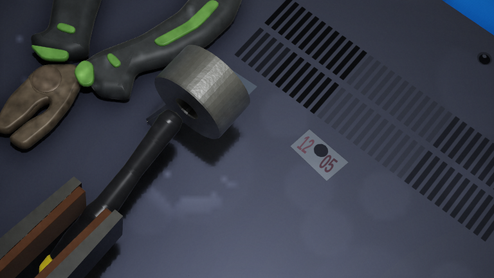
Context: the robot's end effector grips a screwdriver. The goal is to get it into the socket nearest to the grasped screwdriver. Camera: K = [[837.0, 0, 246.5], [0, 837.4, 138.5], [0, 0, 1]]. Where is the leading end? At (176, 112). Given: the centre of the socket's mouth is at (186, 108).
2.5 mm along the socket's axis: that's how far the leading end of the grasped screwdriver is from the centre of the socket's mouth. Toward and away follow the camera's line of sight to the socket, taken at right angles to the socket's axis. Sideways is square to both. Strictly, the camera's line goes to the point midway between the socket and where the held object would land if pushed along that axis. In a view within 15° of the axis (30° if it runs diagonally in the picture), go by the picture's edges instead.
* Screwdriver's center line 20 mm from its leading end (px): (143, 156)
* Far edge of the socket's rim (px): (183, 111)
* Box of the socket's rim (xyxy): [175, 98, 198, 119]
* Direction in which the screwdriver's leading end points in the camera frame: [0.60, -0.80, 0.04]
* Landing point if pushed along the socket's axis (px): (181, 107)
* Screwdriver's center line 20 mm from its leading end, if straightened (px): (140, 151)
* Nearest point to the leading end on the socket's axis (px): (182, 113)
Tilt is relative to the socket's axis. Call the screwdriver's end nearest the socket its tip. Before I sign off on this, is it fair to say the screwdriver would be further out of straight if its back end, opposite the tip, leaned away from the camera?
Yes
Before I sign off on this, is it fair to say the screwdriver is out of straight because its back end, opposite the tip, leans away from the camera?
Yes
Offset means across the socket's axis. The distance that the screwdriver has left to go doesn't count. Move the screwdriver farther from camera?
No
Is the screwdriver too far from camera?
Yes
